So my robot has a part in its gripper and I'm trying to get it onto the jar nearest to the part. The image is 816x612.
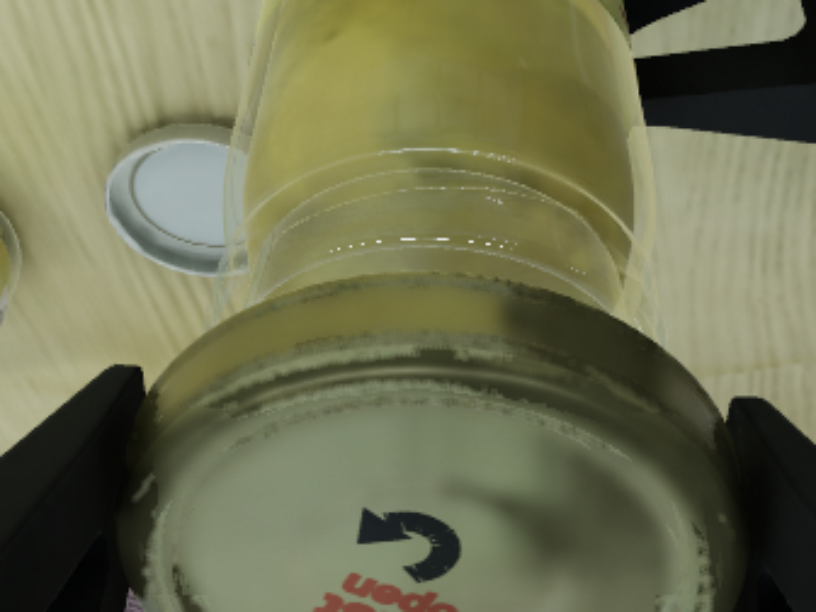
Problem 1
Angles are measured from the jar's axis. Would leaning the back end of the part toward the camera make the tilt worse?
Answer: Yes
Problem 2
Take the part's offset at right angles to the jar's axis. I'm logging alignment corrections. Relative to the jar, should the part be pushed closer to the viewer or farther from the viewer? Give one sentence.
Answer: It should be pushed farther from the viewer.
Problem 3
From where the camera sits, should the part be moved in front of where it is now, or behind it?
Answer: behind
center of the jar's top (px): (432, 390)
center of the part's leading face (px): (429, 495)
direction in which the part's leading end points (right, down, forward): [0.05, -0.50, 0.86]
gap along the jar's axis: 18.4 mm
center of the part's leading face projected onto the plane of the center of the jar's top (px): (433, 333)
